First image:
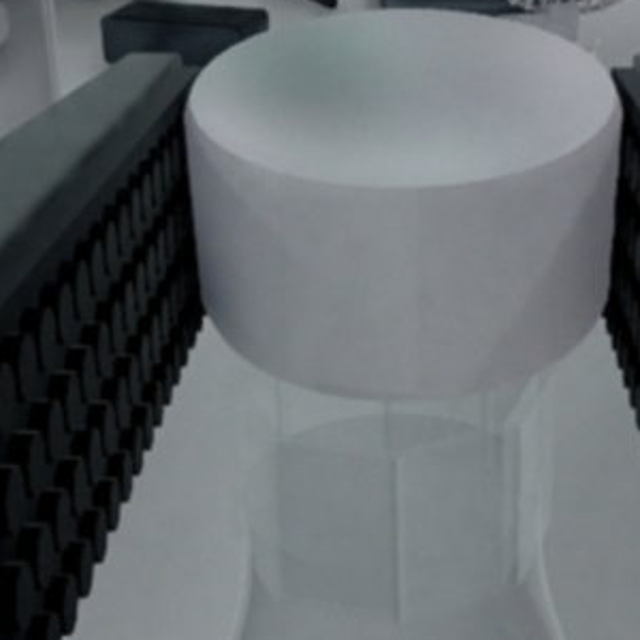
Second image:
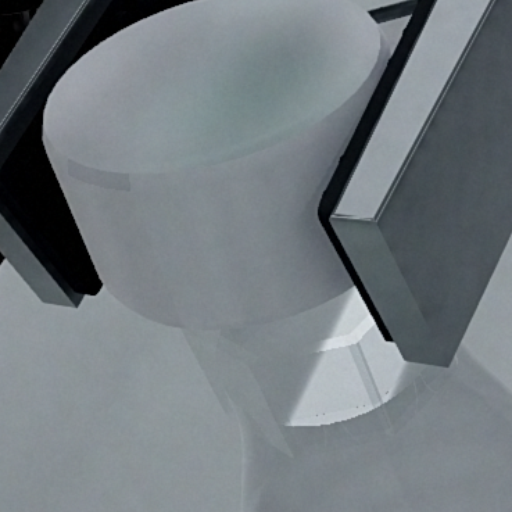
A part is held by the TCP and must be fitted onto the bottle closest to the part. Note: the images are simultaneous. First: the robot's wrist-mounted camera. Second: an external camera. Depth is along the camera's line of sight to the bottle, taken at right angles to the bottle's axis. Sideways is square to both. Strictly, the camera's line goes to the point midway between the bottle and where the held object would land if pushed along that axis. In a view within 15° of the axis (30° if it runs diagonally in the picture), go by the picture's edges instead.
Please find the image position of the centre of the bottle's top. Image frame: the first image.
x=386, y=374

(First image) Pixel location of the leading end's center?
x=404, y=295

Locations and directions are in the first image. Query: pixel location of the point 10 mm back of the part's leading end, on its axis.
x=403, y=187

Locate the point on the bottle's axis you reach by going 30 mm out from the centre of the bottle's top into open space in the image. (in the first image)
x=380, y=16

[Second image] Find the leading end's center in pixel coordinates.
x=263, y=227

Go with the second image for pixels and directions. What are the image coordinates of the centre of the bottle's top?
x=302, y=260

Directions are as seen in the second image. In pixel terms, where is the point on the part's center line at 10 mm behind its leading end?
x=236, y=146

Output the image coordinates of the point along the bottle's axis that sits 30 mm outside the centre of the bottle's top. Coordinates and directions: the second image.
x=203, y=33

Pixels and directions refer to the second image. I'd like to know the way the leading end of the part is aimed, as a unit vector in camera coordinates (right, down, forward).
[0.19, 0.79, 0.58]

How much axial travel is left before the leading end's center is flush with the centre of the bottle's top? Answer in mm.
6 mm

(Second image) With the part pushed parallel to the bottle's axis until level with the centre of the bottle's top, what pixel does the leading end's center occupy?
x=282, y=270

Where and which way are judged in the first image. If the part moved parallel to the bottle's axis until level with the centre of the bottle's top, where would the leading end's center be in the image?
x=405, y=365

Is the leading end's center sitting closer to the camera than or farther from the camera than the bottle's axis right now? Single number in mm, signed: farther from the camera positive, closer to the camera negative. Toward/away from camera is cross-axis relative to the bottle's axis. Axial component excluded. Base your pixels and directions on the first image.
2

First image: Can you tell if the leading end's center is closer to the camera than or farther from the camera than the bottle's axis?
Farther

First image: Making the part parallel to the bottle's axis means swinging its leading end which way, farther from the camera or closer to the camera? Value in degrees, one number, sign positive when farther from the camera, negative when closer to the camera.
-7

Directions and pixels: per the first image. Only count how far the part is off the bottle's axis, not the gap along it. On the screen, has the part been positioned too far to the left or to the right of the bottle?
It has been positioned too far to the right.
